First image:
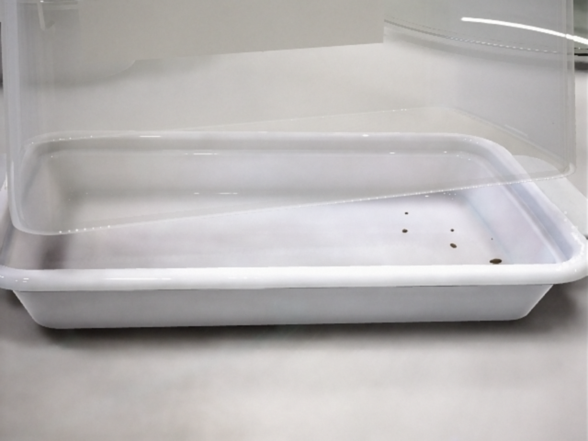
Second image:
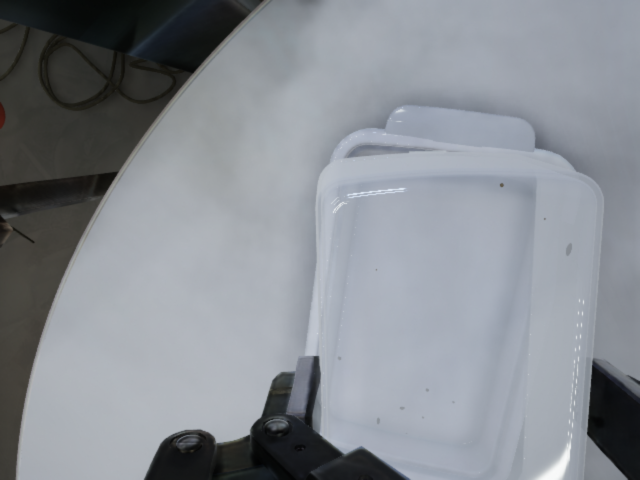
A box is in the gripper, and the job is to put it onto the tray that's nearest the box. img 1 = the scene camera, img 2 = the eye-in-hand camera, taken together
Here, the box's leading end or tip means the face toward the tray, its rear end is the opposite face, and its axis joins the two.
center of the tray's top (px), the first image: (280, 190)
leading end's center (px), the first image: (280, 158)
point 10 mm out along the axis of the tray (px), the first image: (281, 157)
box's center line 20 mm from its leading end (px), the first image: (278, 88)
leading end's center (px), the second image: (425, 332)
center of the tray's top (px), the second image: (422, 324)
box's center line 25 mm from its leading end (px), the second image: (434, 357)
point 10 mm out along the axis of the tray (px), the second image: (423, 333)
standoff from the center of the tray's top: 9.5 mm
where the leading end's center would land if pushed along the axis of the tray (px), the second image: (424, 323)
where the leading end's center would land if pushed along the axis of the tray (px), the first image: (278, 189)
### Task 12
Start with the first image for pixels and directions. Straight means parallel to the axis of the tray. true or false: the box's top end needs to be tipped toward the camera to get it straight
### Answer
true
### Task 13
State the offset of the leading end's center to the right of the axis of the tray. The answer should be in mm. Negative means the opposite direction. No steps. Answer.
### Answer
-0.4
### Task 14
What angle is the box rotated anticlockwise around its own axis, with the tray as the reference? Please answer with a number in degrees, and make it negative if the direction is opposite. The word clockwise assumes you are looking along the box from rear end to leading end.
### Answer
9
